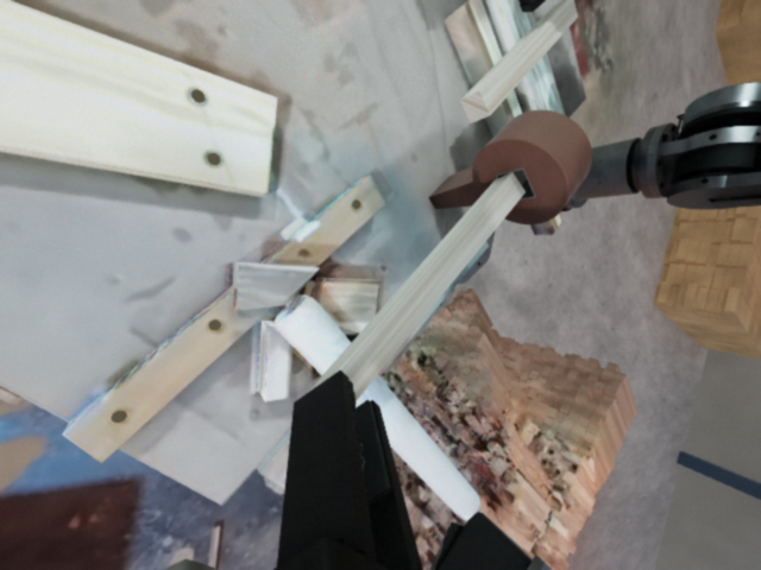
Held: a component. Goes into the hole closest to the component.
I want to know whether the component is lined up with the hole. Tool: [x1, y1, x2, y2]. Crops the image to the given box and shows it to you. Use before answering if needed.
[470, 140, 590, 260]
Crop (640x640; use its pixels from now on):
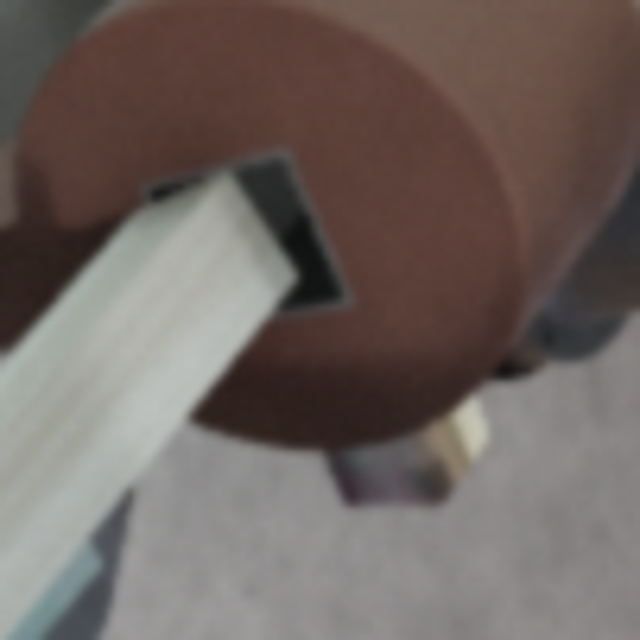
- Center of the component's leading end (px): (216, 243)
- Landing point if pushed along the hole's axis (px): (216, 242)
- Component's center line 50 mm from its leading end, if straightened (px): (17, 477)

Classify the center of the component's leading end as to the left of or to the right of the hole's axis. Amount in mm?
Left, 3 mm

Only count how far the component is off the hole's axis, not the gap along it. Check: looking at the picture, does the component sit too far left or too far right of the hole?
Too far left

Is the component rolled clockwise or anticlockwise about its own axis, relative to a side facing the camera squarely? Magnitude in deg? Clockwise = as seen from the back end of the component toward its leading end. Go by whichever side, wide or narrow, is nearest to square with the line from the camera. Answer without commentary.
Clockwise, 23 deg
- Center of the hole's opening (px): (244, 244)

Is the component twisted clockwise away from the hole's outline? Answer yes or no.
No

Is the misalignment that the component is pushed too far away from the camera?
Yes

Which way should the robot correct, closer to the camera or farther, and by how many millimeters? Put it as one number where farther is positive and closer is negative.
-3 mm
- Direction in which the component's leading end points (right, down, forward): [0.64, -0.70, 0.33]
